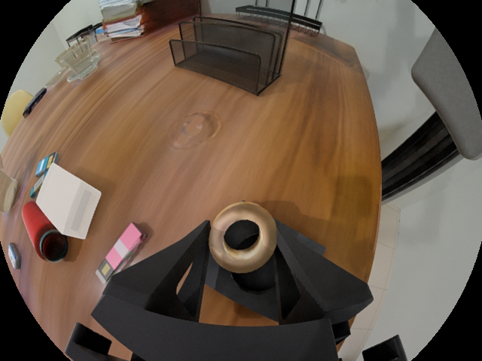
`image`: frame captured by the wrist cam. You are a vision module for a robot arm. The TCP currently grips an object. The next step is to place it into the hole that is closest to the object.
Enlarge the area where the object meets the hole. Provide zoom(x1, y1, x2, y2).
zoom(100, 120, 330, 350)
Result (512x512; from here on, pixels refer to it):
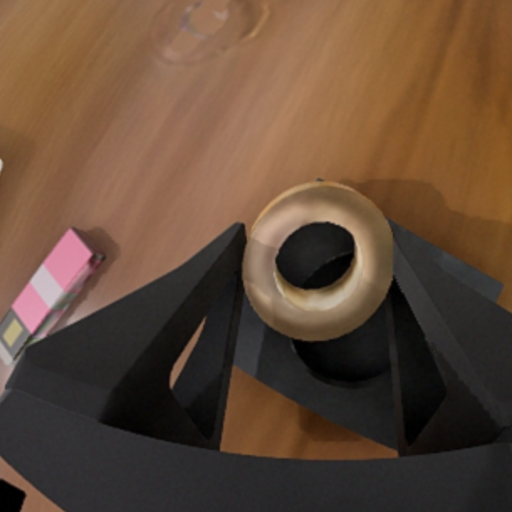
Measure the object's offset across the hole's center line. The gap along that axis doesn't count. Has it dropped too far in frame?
No
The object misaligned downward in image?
No
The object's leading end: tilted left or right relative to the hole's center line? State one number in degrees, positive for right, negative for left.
3
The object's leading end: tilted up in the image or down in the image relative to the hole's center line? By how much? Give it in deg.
Up, 20°
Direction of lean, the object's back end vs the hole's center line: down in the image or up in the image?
Down
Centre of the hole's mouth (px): (361, 319)
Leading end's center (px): (314, 252)
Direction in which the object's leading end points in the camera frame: [0.03, 0.07, 1.00]
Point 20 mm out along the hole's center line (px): (372, 323)
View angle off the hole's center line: 10°
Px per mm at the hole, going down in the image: 2.8
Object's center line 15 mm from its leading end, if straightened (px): (316, 246)
